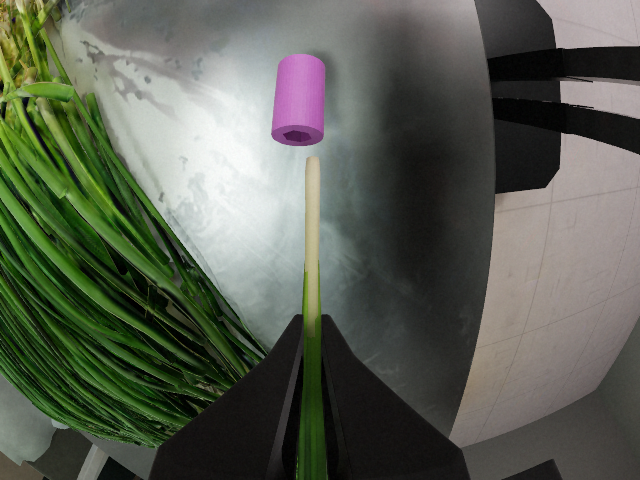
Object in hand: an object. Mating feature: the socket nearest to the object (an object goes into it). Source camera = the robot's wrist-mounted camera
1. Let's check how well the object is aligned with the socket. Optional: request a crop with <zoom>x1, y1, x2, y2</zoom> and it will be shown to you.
<zoom>240, 120, 370, 250</zoom>
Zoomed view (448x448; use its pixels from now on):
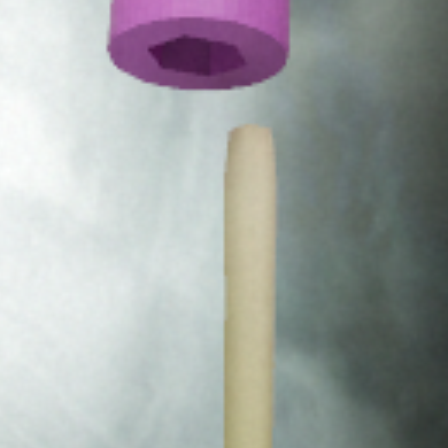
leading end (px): (251, 126)
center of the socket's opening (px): (197, 56)
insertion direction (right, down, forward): [0.02, -1.00, 0.08]
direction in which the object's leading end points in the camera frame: [0.00, -0.98, 0.22]
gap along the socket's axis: 5.2 mm
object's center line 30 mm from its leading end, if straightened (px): (244, 356)
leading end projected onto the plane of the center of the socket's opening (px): (252, 89)
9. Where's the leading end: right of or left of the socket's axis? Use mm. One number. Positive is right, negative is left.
7.0
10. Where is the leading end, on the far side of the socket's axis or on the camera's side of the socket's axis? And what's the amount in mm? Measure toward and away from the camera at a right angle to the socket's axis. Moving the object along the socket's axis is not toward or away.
far side, 9.7 mm
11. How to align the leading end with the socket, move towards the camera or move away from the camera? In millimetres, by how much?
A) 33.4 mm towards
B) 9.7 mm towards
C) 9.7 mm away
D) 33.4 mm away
B
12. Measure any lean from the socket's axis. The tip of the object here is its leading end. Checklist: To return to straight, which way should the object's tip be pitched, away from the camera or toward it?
The tip should be pitched 8° toward the camera.
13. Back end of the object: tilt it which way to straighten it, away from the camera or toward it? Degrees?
Away from the camera, 8°
